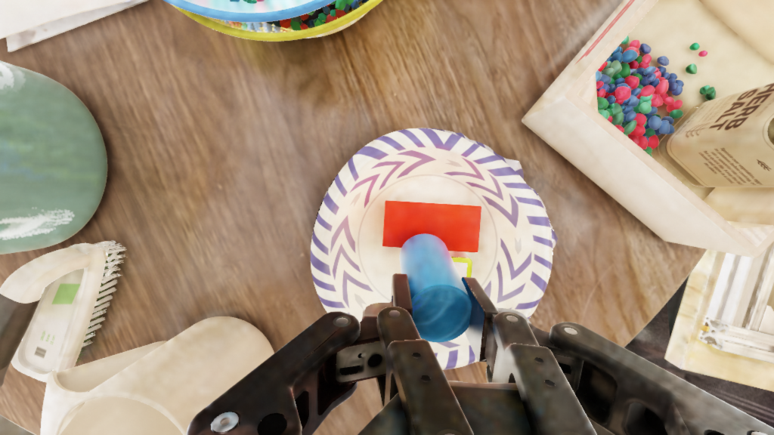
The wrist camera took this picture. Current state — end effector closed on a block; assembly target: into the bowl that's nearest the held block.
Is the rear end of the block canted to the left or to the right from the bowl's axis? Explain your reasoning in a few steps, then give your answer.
Leading end at (423, 256)
50 mm back along its center line: (436, 302)
If it were straight, that would be at (430, 277)
The difference has a component of 6.3 px to the right
At about 2.2 px/mm, that's 6.3 / 2.2 = 2.9 mm
Its rear end leans asin(2.9 / 50) = 3° that way, so its leading end points to the left
Answer: right
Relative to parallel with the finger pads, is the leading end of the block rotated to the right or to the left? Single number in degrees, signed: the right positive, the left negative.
0
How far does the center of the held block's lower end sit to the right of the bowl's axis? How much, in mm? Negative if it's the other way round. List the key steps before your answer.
Leading end at (423, 256), bowl at (427, 254)
Gap along the axis ≈ 4.7 mm
Pushed straight in, it lands at (423, 254)
Its miss has a component of 4.5 px to the left
Scale that way ≈ 1.63 px/mm
Offset = 4.5 / 1.63 = 2.8 mm
Answer: -2.8
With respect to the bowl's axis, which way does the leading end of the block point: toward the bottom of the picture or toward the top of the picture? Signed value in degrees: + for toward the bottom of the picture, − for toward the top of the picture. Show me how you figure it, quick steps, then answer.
Leading end at (423, 256)
50 mm back along its center line: (436, 302)
If it were straight, that would be at (430, 277)
The difference has a component of 25.9 px toward the bottom of the picture
At about 2.14 px/mm, that's 25.9 / 2.14 = 12.1 mm
Its rear end leans asin(12.1 / 50) = 14° that way, so its leading end points toward the top of the picture
Answer: -14
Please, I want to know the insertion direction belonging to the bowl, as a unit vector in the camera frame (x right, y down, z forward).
[0.05, -0.08, 1.00]
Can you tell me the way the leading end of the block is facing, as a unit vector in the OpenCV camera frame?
[-0.01, -0.31, 0.95]
